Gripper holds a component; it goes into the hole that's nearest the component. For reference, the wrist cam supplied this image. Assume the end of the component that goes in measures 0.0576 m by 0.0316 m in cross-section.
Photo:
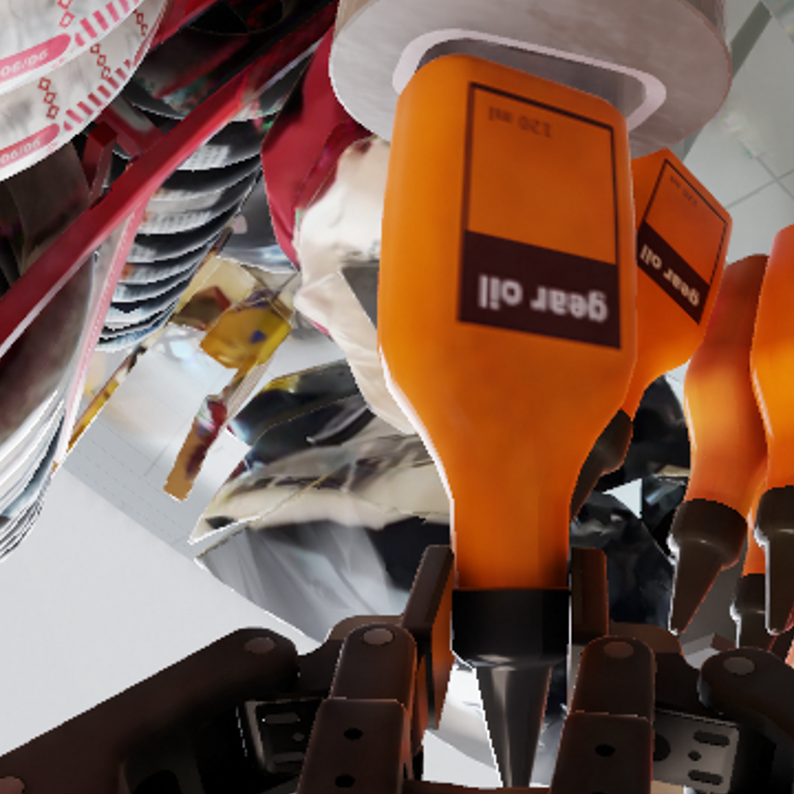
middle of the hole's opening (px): (530, 88)
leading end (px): (514, 103)
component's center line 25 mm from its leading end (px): (511, 189)
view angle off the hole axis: 58°
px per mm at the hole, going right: 4.0
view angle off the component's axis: 55°
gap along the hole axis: 4 mm
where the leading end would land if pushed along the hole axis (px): (514, 89)
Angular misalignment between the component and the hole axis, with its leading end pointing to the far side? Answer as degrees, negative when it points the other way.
5
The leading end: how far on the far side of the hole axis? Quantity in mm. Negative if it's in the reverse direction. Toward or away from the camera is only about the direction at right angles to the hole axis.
0
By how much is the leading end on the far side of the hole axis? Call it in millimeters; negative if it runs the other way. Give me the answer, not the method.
0
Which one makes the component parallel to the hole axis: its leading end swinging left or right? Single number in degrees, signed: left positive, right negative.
-1
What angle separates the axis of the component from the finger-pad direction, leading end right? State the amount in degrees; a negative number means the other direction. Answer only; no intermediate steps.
-3
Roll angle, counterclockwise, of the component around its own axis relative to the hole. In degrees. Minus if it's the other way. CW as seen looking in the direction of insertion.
-7
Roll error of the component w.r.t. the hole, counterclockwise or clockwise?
clockwise
